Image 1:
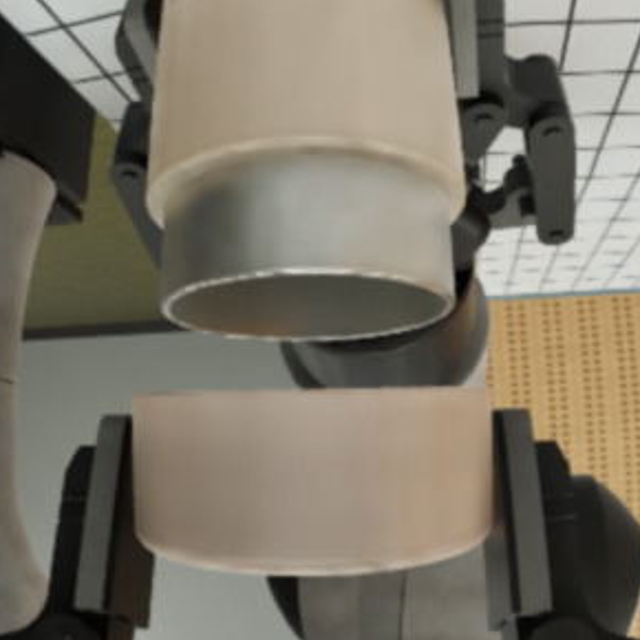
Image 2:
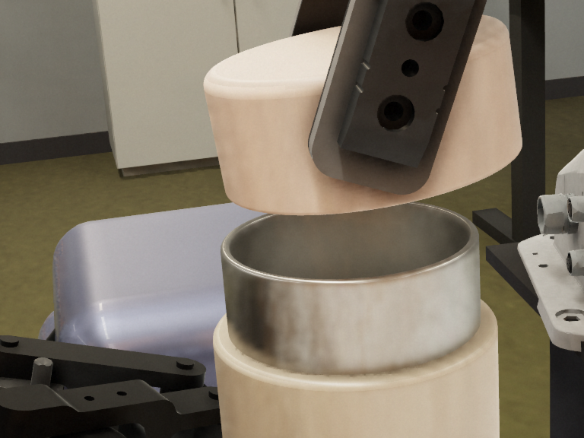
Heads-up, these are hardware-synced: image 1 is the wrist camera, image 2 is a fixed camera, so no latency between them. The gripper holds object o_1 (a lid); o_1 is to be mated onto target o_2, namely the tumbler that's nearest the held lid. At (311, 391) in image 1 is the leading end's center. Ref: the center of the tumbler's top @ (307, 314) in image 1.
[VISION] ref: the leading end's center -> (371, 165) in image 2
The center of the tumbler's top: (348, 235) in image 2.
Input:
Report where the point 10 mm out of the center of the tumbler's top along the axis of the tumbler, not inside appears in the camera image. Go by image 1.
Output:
(308, 365)
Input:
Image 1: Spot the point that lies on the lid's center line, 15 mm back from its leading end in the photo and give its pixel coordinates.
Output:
(312, 474)
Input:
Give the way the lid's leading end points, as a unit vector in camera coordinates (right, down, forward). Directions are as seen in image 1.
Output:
[-0.02, -1.00, 0.09]
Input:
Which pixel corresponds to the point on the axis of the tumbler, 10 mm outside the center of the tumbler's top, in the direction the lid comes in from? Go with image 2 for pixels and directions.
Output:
(345, 191)
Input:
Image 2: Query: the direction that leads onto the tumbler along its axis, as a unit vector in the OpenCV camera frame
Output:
[0.07, 0.95, 0.30]
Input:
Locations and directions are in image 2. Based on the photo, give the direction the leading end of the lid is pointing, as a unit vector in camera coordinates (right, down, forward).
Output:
[0.18, 0.94, 0.30]
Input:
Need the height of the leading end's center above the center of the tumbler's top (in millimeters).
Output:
15.6
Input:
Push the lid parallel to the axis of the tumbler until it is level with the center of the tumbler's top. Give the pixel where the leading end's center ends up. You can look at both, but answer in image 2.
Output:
(375, 234)
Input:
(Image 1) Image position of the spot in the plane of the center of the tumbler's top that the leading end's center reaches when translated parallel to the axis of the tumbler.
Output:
(310, 306)
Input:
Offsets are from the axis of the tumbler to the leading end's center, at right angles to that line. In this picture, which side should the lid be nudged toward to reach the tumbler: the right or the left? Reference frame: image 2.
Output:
It should be nudged toward the left.
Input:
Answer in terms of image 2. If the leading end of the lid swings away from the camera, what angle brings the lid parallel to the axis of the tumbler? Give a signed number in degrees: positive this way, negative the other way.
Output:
-1
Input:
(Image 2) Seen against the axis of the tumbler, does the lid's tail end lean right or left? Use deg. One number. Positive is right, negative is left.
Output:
-6
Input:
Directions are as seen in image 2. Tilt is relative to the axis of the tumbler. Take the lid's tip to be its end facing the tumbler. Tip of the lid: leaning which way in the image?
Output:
Right
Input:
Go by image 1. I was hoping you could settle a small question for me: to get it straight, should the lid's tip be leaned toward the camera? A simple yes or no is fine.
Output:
No
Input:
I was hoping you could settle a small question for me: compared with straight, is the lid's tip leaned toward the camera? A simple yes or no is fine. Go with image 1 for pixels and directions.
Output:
Yes
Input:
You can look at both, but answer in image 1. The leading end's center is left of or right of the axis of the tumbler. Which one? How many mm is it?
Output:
0.4 mm right
